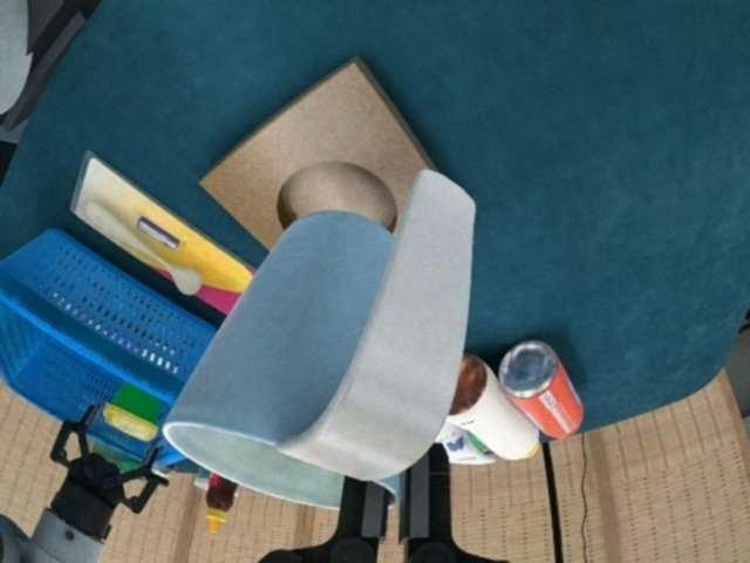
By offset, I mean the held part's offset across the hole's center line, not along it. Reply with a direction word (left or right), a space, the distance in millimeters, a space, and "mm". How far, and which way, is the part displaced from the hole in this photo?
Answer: right 8.7 mm

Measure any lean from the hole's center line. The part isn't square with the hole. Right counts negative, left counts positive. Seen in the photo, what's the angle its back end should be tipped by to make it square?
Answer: -6°

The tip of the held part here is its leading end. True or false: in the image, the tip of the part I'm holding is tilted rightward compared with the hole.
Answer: True

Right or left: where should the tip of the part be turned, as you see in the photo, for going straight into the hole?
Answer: left

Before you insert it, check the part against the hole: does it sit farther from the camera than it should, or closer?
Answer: Closer

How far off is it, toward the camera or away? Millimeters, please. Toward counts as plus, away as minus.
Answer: +6.6 mm
